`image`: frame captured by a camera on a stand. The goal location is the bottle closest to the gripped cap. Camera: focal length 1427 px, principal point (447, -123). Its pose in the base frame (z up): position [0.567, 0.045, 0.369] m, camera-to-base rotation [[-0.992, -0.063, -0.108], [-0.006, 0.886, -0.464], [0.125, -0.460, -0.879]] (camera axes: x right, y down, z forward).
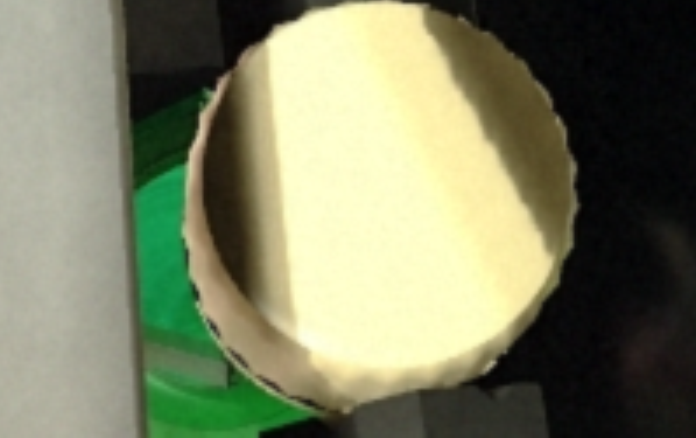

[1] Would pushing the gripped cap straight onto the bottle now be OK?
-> Not yet. Tilt the gripped cap's back end 2° left, pivoting on its bottom. Shift the gripped cap 13.1 mm left and 3.2 mm up in the image. Then guide it straight on.
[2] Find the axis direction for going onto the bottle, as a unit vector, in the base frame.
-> [0.00, 0.00, -1.00]
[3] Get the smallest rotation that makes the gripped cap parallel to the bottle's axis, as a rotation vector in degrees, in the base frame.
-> [-1, 2, 0]
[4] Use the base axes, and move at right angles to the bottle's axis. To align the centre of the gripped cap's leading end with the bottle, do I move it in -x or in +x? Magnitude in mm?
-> +x, 13.1 mm
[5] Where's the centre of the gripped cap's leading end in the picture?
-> (363, 233)
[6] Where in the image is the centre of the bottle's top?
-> (215, 220)
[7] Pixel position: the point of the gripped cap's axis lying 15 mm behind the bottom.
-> (384, 184)
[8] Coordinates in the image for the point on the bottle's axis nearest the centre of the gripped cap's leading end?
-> (213, 192)
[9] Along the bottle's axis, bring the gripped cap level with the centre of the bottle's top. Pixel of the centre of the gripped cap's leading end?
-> (355, 258)
